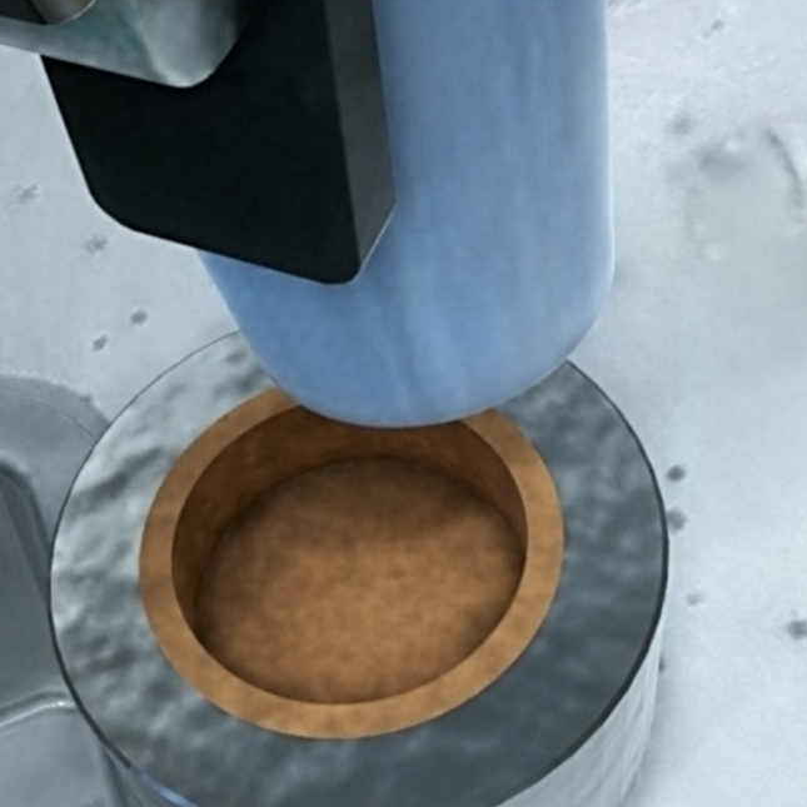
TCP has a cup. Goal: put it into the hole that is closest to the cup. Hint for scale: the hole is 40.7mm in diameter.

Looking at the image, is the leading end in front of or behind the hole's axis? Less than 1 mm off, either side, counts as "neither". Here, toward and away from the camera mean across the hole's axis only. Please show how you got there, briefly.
Leading end at (427, 287), hole at (346, 540)
Gap along the axis ≈ 25.2 mm
Pushed straight in, it lands at (444, 428)
Its miss has a component of 91.9 px away from the viewer
Scale that way ≈ 7.24 px/mm
Offset = 91.9 / 7.24 = 12.7 mm
=> Behind
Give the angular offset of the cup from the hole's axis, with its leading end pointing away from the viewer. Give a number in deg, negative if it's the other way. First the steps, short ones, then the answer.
If it were straight, the cup would be seen about 41° from end-on
It's seen about 45° from end-on
Its rear end leans 45 - 41 = 4° away from the viewer, so its leading end points toward the viewer
=> -4
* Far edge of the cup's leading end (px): (401, 169)
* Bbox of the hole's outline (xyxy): [171, 394, 527, 704]
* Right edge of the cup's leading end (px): (611, 236)
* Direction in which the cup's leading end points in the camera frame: [0.29, 0.57, 0.77]
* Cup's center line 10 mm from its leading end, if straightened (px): (418, 220)
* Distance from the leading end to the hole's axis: 18.5 mm
